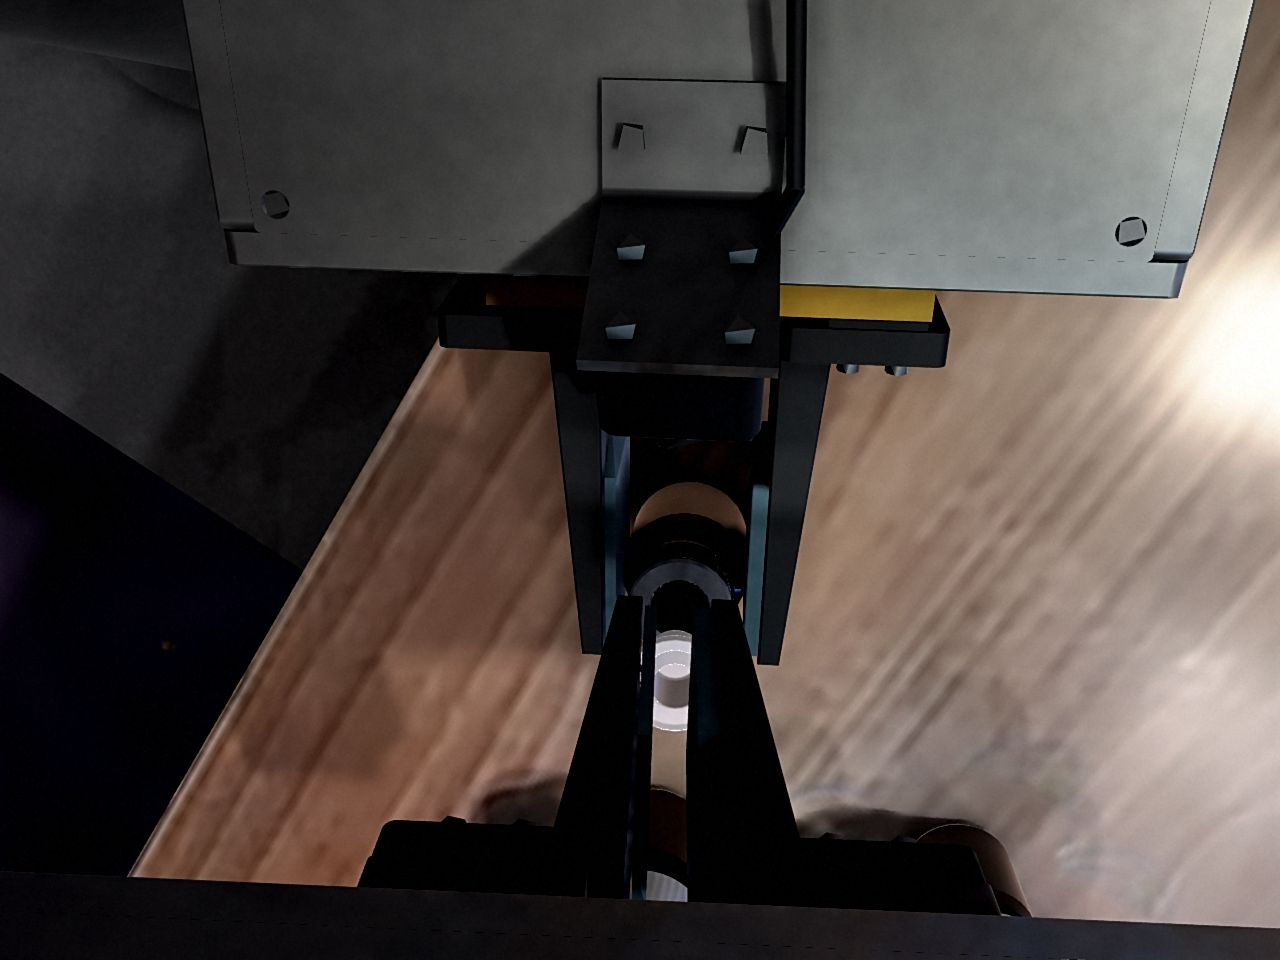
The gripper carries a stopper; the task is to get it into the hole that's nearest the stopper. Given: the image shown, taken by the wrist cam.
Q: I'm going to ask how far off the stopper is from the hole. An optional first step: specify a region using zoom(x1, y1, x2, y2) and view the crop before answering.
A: zoom(560, 490, 770, 700)
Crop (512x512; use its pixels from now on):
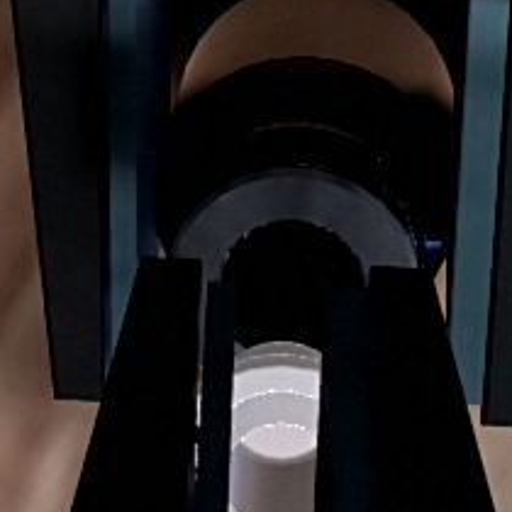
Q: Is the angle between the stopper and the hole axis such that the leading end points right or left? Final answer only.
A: Left
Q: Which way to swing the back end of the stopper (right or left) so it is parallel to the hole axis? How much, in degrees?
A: Left, 3.2°
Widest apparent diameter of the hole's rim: 147 px
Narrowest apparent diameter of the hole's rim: 135 px
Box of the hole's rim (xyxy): [218, 223, 364, 360]
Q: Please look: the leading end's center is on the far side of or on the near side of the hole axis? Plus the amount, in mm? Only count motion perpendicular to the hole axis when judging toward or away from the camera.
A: Far side, 6.3 mm
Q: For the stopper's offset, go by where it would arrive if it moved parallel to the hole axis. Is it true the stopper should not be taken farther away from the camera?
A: Yes
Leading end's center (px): (281, 403)
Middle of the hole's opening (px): (291, 292)
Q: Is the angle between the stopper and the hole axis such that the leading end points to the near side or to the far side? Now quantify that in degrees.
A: Near side, 0.7°
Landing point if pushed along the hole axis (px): (285, 370)
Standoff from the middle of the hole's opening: 6.0 mm
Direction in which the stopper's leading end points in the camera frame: [0.03, -0.28, 0.96]
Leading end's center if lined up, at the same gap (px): (287, 323)
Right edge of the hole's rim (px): (364, 303)
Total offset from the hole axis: 6.3 mm
